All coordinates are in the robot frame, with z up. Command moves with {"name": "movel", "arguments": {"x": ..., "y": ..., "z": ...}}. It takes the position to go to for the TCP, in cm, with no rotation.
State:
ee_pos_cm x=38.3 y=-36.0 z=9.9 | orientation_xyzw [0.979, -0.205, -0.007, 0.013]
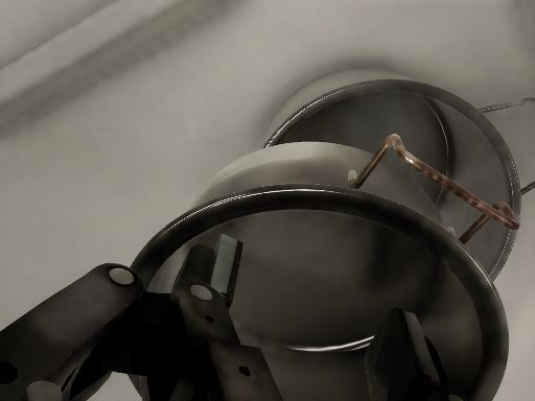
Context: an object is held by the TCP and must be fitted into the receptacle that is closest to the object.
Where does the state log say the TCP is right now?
x=38.3 y=-36.0 z=9.9

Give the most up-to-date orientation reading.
[0.979, -0.205, -0.007, 0.013]

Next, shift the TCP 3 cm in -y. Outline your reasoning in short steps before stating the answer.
Now at x=38.3 y=-36.0 z=9.9
Move by x=0.0 y=-3.0 z=0.0
x: 38.3 + 0.0 = 38.3
y: -36.0 - 3.0 = -39.0
z: 9.9 + 0.0 = 9.9
=> {"name": "movel", "arguments": {"x": 38.3, "y": -39.0, "z": 9.9}}
